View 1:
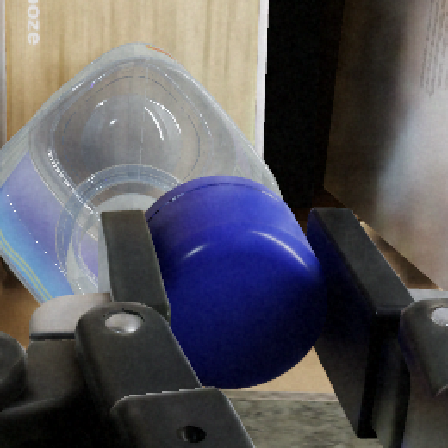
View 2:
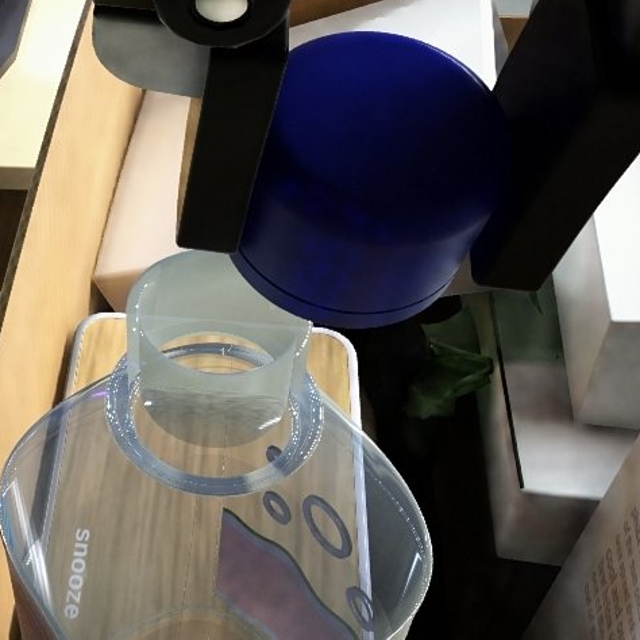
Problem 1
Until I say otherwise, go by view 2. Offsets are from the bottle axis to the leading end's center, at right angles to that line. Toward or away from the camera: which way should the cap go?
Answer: Toward the camera
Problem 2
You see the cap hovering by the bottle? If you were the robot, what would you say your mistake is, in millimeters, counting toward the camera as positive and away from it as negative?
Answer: -6.4 mm
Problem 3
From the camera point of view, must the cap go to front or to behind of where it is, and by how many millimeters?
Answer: To front, 6.4 mm
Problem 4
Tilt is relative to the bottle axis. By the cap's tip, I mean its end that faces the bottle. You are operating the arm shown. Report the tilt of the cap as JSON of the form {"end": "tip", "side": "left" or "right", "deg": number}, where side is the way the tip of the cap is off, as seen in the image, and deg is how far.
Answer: {"end": "tip", "side": "left", "deg": 6}
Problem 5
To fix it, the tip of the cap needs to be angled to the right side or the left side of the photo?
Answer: It needs to be angled to the right side.
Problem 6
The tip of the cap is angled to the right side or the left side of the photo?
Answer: It is angled to the left side.
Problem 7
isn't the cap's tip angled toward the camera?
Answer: no
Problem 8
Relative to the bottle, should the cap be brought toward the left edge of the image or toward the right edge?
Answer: It should be brought toward the left edge.
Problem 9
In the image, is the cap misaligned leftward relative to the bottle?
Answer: No
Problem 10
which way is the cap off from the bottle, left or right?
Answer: right
